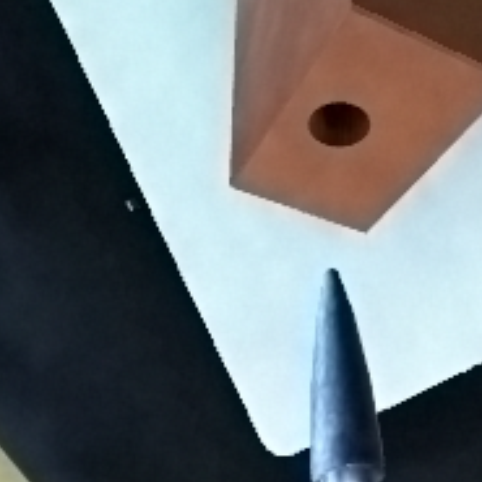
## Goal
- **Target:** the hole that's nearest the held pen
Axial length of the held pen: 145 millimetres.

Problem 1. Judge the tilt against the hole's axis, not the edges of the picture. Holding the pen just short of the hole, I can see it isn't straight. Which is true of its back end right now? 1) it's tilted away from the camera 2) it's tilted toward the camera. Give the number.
2

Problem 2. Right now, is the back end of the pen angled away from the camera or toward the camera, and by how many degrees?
Toward the camera, 4 degrees

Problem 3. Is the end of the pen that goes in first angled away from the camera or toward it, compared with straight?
away

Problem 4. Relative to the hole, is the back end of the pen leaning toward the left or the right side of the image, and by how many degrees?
Toward the right side, 6 degrees

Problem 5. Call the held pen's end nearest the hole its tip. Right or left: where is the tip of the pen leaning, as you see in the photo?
left

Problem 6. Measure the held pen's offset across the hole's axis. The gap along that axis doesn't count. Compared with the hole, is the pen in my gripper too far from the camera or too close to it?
It's too close to the camera.

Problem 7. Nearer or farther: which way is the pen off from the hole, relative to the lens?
Nearer

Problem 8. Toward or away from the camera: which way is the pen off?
Toward the camera
